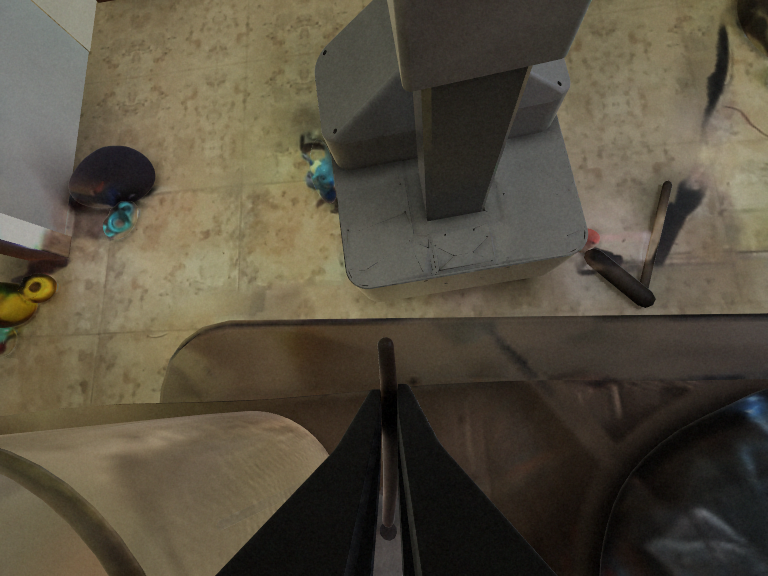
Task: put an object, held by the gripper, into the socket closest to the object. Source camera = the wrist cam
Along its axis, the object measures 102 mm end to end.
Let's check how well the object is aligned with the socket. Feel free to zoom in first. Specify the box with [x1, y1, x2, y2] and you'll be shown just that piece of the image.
[330, 460, 430, 560]
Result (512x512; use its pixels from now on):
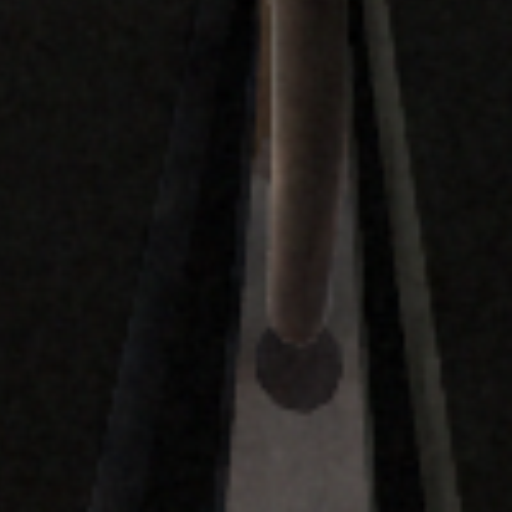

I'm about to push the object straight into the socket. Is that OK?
No. Move the object 0.19 cm to the near side. Then slide it straight in.
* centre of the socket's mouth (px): [298, 363]
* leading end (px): [298, 324]
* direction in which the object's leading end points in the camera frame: [0.01, 0.83, 0.56]
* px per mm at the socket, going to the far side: 13.8
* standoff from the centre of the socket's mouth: 0.25 cm
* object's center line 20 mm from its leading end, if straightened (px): [293, 204]
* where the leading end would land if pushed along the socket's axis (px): [299, 337]
